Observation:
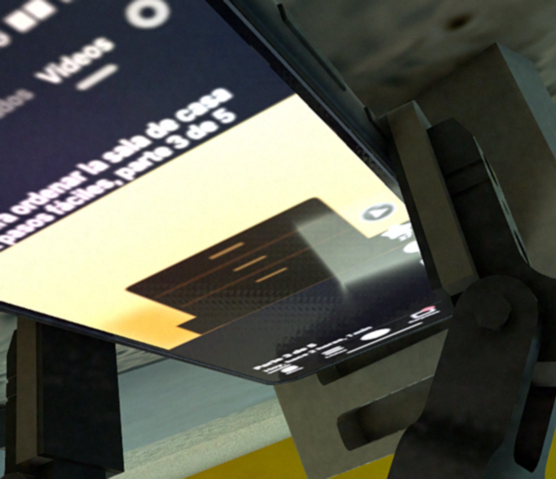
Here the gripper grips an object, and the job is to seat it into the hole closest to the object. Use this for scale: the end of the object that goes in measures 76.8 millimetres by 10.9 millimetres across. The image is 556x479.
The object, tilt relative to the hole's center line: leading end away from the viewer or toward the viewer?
away
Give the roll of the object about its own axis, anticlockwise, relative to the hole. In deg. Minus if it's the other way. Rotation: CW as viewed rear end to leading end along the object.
0
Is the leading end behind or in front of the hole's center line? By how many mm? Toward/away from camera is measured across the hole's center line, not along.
2.2 mm behind
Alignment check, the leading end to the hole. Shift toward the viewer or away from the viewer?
toward
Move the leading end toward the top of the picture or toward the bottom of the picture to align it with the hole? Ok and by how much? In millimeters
0.6 mm down
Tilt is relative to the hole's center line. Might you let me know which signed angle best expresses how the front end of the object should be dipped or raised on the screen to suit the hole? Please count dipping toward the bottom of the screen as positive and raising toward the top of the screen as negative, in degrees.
-16°
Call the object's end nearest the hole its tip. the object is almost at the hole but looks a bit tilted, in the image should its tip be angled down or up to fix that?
its tip should be angled up.
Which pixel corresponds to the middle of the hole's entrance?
[407, 325]
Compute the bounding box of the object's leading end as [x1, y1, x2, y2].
[287, 275, 487, 380]
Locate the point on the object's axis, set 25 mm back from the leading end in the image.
[349, 310]
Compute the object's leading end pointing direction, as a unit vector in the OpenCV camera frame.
[0.43, 0.30, 0.85]
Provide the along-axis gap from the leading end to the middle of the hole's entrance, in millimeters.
11.3
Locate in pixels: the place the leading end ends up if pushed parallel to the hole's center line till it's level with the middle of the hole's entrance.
[401, 325]
